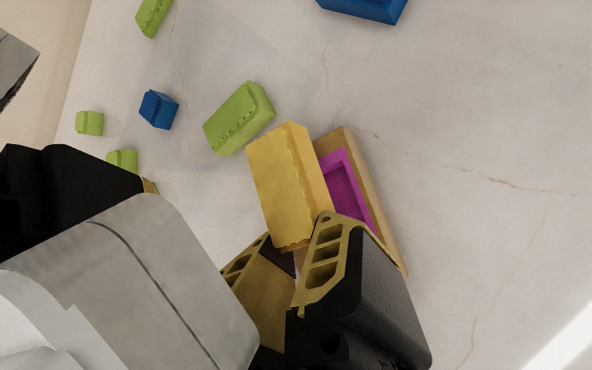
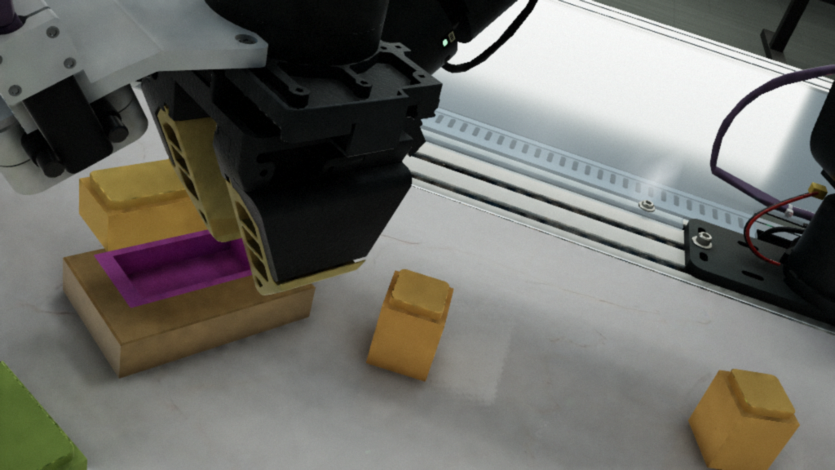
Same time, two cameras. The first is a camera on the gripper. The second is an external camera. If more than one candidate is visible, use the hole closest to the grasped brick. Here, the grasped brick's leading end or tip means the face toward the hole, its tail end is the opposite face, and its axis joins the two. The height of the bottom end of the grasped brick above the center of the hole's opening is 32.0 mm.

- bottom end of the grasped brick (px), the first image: (300, 188)
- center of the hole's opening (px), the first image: (336, 216)
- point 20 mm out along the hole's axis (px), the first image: (322, 218)
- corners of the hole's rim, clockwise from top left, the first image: (300, 179), (342, 159), (379, 260), (330, 272)
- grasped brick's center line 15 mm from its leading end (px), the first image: (286, 187)
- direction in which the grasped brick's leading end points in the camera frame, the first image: [0.52, 0.04, 0.86]
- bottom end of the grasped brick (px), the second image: (159, 218)
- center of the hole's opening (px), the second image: (191, 261)
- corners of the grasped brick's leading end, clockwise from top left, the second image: (78, 213), (205, 189), (236, 223), (107, 252)
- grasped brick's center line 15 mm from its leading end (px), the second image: (161, 191)
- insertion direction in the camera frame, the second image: [-0.24, 0.80, 0.55]
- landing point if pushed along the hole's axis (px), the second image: (155, 271)
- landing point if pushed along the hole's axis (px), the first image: (325, 189)
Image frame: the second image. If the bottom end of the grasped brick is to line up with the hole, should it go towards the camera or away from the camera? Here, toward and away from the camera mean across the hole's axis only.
away
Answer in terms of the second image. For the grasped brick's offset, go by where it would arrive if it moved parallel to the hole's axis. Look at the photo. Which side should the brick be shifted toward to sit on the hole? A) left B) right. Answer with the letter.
B
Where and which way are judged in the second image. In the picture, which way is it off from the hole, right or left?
left
